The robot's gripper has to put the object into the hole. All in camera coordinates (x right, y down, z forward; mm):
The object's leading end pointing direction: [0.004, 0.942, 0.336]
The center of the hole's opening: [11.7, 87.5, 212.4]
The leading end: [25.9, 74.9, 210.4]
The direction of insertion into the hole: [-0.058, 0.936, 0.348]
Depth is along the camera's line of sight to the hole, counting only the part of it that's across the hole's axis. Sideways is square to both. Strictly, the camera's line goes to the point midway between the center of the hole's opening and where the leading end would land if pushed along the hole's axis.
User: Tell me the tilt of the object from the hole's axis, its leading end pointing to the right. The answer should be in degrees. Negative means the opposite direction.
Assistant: 3.7
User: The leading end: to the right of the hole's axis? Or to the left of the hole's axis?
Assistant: right
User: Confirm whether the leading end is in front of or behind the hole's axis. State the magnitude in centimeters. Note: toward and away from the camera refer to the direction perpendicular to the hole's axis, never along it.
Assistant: behind, 0.5 cm
